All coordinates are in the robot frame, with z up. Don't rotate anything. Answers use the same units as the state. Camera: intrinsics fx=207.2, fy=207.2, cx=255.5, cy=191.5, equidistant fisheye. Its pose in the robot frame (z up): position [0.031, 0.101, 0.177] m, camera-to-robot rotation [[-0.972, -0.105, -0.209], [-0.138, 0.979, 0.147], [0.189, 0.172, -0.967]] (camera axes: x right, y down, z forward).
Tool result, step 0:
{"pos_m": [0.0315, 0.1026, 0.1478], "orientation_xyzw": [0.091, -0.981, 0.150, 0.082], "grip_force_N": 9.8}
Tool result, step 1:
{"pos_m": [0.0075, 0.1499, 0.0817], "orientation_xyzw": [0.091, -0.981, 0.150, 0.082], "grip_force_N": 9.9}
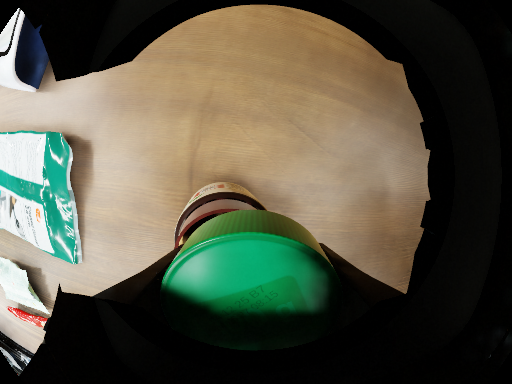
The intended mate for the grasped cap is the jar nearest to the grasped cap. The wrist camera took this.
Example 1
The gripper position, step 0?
[0.0315, 0.1026, 0.1478]

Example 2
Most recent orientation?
[0.091, -0.981, 0.150, 0.082]

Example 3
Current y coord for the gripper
0.1499

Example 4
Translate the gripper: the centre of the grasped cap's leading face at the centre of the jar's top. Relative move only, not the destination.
[0.0087, 0.0012, -0.0187]

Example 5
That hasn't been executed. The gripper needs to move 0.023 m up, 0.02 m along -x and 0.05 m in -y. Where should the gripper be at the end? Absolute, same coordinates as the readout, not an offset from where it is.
[-0.0125, 0.0999, 0.1047]
